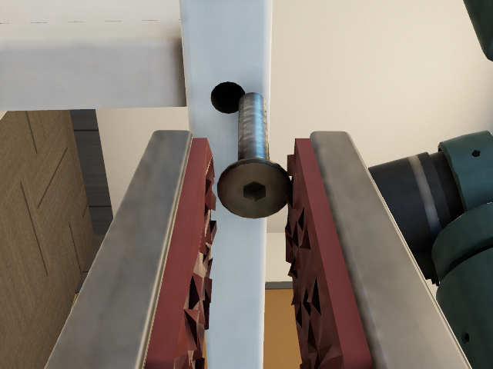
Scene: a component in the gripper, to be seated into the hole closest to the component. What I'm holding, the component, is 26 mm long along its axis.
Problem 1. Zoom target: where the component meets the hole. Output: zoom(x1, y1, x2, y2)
zoom(170, 20, 370, 220)
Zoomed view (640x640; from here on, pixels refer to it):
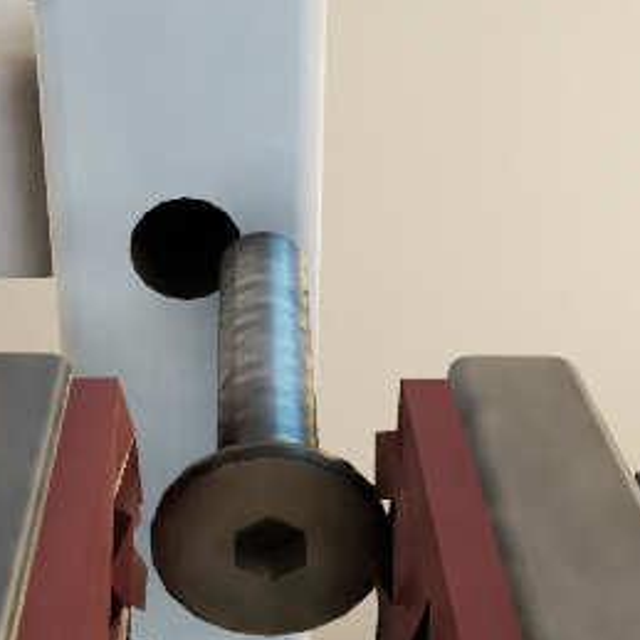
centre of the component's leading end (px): (262, 265)
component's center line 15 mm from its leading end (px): (266, 412)
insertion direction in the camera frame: [-0.03, -0.60, 0.80]
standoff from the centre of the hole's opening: 2.6 mm
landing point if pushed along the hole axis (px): (260, 243)
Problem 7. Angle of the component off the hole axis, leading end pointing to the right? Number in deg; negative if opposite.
+2
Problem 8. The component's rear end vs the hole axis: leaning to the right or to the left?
left
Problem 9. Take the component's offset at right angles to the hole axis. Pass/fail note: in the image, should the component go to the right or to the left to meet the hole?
To the left
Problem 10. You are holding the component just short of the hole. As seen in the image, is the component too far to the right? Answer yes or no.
Yes
